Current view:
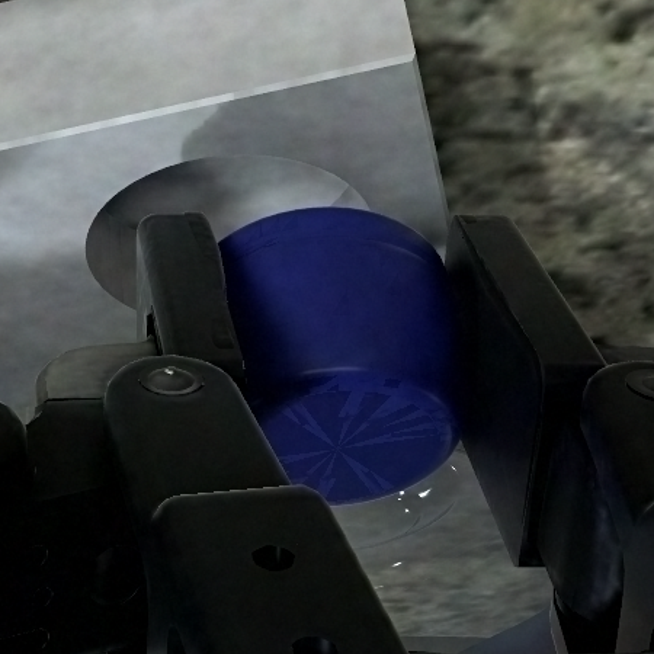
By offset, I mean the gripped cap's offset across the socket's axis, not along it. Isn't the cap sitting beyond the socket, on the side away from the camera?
No
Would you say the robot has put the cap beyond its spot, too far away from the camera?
No
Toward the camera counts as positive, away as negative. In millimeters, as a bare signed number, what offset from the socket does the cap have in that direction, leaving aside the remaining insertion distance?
5.9
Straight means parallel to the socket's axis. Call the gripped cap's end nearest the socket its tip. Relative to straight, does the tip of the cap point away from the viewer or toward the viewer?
away
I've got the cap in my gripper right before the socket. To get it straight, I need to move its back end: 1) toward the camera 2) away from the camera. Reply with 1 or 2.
2
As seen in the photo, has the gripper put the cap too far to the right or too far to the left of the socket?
It has put it too far to the right.
